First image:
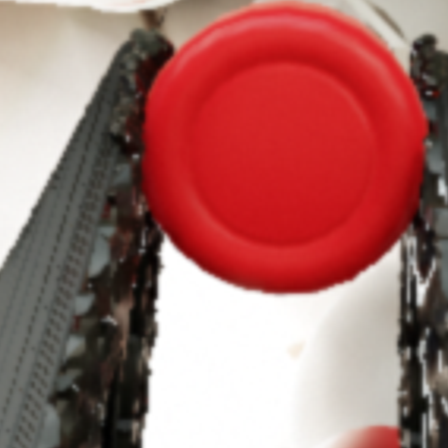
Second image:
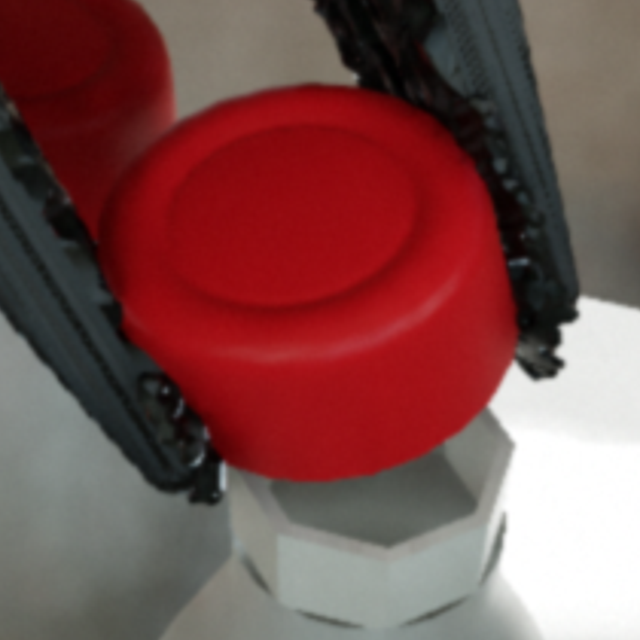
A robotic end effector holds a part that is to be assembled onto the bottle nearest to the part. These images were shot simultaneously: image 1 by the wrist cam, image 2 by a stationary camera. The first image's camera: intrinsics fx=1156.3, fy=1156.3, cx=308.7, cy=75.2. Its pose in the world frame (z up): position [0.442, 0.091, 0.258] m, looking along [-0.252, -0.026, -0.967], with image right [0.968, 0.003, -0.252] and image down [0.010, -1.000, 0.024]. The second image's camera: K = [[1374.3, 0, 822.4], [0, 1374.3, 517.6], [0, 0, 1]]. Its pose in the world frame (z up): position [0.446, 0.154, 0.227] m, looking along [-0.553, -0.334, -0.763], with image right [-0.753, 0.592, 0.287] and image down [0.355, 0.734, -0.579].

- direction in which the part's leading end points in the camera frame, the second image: [-0.05, 0.52, 0.85]
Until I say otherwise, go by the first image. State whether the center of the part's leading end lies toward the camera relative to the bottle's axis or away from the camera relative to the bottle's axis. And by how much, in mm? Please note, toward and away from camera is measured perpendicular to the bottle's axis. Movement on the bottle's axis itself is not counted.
0 mm
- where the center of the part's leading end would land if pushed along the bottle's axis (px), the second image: (336, 414)
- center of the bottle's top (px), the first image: (300, 88)
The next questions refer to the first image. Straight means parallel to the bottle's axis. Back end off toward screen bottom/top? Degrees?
Toward screen bottom, 6.4°
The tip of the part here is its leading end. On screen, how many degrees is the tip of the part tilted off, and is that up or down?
6.4°, up
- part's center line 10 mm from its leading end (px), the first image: (283, 149)
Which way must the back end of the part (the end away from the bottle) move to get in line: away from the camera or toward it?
Away from the camera
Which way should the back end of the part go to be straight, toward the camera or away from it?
Away from the camera, by 13.4°.
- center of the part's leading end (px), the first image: (286, 135)
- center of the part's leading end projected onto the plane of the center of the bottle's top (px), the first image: (311, 128)
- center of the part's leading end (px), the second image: (339, 331)
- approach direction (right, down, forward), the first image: [0.25, -0.02, 0.97]
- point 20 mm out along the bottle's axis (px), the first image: (248, 94)
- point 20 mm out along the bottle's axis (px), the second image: (387, 287)
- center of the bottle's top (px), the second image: (376, 448)
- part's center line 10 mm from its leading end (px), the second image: (306, 248)
